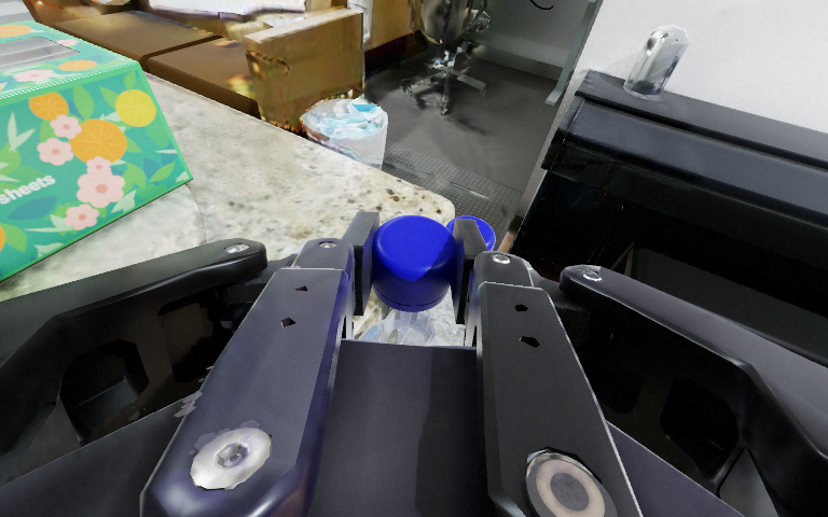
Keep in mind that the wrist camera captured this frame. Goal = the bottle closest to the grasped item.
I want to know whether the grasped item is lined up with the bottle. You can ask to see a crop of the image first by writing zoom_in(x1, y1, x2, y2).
zoom_in(320, 210, 480, 370)
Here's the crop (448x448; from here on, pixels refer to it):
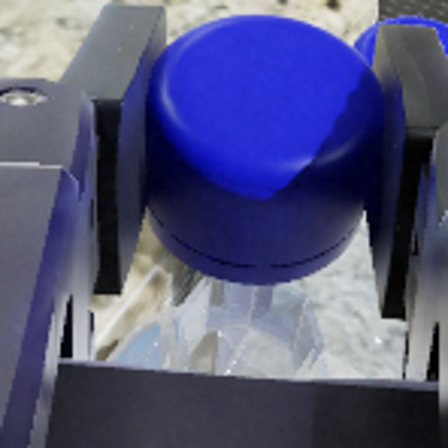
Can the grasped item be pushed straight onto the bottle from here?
No. Move the grasped item 2 mm right and 3 mm closer to the camera. Then guide it straight on.
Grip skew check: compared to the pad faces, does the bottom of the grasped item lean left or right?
Left
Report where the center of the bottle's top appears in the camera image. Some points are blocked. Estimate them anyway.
(248, 331)
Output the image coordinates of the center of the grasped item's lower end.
(253, 192)
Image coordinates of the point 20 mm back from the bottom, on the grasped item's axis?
(268, 86)
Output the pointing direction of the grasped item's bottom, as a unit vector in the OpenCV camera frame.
[-0.10, 0.66, 0.74]
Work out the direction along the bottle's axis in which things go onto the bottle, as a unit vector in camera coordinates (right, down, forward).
[-0.09, 0.66, 0.74]
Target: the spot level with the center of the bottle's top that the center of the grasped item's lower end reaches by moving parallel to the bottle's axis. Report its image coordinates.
(236, 314)
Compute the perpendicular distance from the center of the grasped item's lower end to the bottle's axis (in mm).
3 mm
